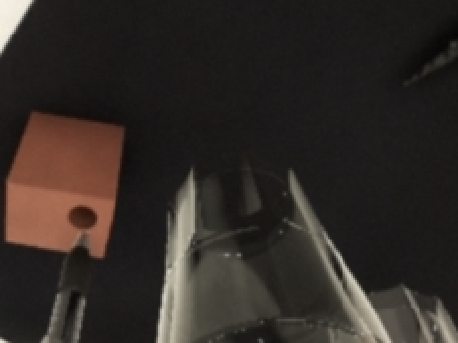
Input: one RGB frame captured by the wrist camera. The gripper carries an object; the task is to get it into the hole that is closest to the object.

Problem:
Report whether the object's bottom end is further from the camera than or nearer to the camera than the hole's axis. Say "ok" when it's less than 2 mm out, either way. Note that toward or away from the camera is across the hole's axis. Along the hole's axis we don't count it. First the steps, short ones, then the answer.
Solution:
Leading end at (84, 233), hole at (82, 217)
Gap along the axis ≈ 5.4 mm
Pushed straight in, it lands at (85, 225)
Its miss has a component of 6.9 px further from the camera
Scale that way ≈ 1.87 px/mm
Offset = 6.9 / 1.87 = 3.7 mm
=> Further

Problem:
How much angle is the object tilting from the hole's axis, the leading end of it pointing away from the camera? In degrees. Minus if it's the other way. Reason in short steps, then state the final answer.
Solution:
If it were straight, the object would be seen about 42° from end-on
It's seen about 36° from end-on
Its back end leans 42 - 36 = 6° nearer to the camera, so its leading end points further from the camera
=> 6
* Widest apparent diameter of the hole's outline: 29 px
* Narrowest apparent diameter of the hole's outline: 23 px
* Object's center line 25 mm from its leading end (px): (76, 272)
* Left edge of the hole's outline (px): (68, 215)
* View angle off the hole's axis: 40 degrees
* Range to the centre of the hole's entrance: 21.6 cm
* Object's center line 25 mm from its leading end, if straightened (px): (76, 277)
